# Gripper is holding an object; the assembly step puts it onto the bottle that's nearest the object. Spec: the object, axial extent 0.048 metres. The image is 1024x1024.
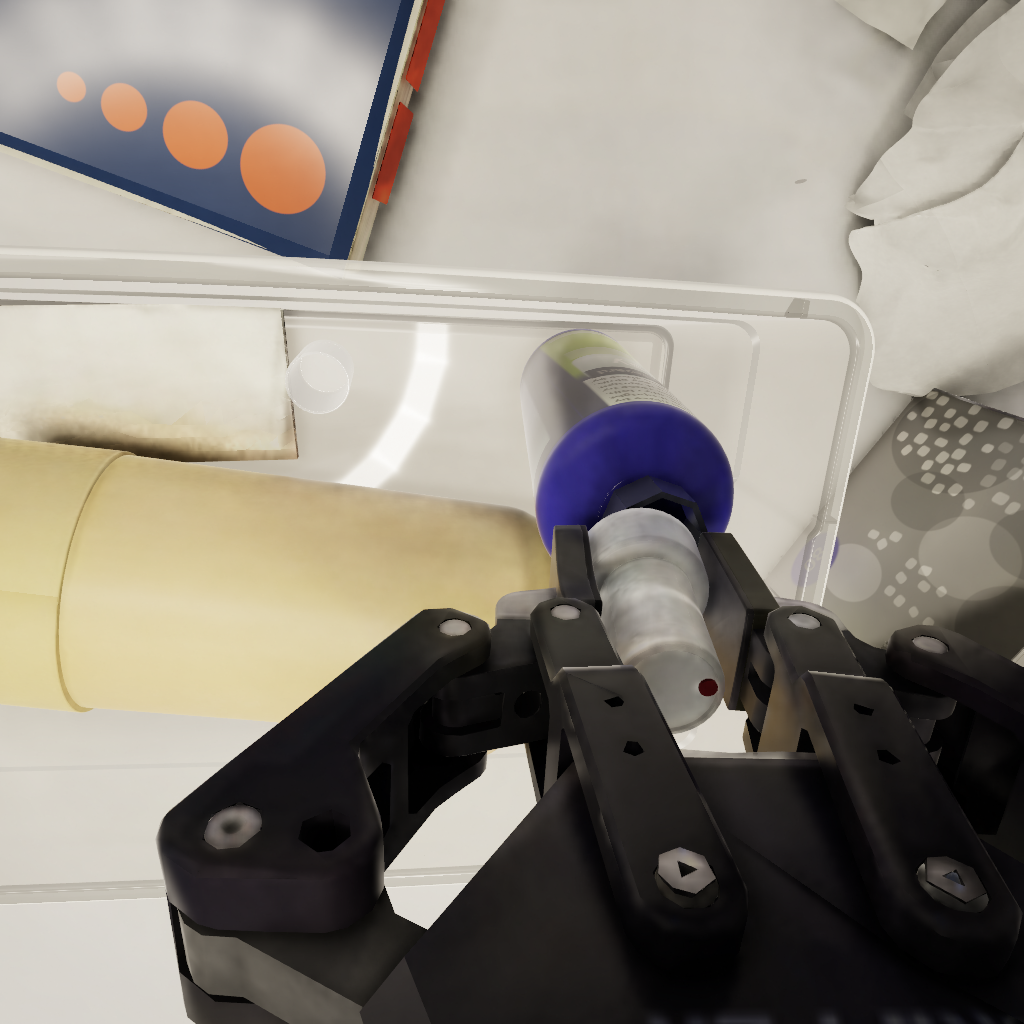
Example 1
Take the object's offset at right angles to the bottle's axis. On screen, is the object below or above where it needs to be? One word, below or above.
below

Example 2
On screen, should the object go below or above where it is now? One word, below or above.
above

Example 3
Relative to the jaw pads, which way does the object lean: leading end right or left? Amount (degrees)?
0 degrees

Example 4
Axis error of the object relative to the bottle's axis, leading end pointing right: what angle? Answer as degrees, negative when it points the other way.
6

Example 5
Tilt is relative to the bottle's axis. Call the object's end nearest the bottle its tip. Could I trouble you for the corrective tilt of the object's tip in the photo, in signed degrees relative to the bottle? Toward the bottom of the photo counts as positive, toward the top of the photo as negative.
+2°

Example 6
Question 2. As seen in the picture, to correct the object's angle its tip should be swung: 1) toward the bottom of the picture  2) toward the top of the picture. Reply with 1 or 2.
1

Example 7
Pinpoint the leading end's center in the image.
(636, 564)

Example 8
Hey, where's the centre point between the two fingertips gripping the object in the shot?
(635, 567)

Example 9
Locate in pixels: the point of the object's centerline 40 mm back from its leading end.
(671, 665)

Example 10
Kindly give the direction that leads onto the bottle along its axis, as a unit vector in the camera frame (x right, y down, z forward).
[-0.11, -0.35, 0.93]

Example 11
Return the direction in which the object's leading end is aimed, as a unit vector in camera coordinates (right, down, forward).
[-0.01, -0.39, 0.92]

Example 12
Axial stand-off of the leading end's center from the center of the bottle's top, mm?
2.1 mm

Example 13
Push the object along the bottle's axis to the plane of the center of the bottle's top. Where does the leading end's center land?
(633, 560)

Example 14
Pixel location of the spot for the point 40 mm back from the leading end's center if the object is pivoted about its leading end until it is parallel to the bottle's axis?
(695, 658)
